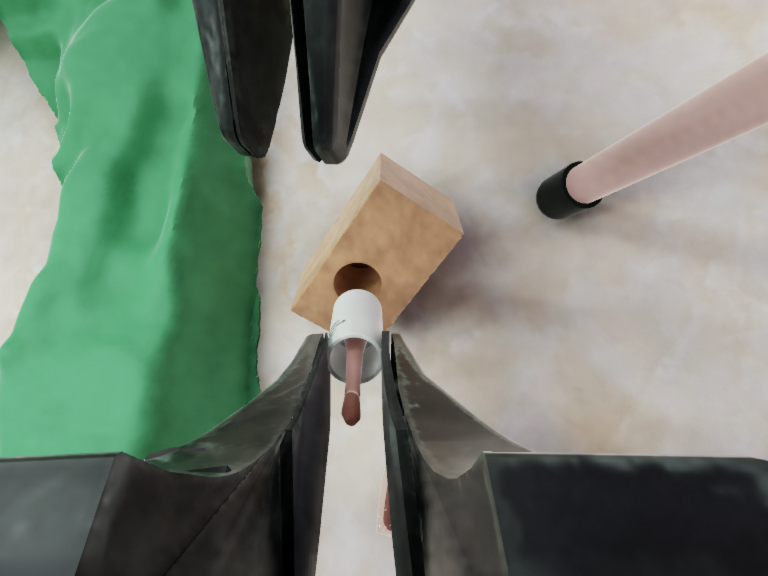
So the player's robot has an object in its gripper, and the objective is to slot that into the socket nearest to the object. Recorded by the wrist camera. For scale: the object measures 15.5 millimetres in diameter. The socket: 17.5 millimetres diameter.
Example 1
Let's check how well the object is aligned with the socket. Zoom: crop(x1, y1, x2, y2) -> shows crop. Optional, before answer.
crop(210, 190, 540, 520)
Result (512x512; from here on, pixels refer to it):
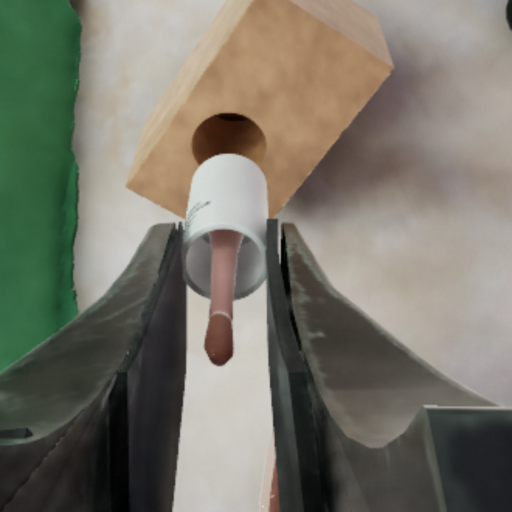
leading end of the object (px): (229, 186)
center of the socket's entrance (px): (229, 146)
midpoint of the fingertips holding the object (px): (224, 215)
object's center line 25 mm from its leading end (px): (225, 246)
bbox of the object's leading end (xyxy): [191, 152, 266, 220]
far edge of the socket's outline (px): (226, 178)
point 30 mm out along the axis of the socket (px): (222, 218)
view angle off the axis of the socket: 29 degrees
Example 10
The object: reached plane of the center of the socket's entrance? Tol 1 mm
no
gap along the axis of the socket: 23.8 mm
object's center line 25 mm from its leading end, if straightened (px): (223, 259)
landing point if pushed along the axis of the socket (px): (233, 133)
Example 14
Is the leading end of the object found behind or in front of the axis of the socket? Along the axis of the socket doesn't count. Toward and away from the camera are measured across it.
in front
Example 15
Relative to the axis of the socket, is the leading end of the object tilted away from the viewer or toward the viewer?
away
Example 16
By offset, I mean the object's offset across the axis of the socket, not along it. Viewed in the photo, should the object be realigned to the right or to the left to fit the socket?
Left
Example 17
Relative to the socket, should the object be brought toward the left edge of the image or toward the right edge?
It should be brought toward the left edge.
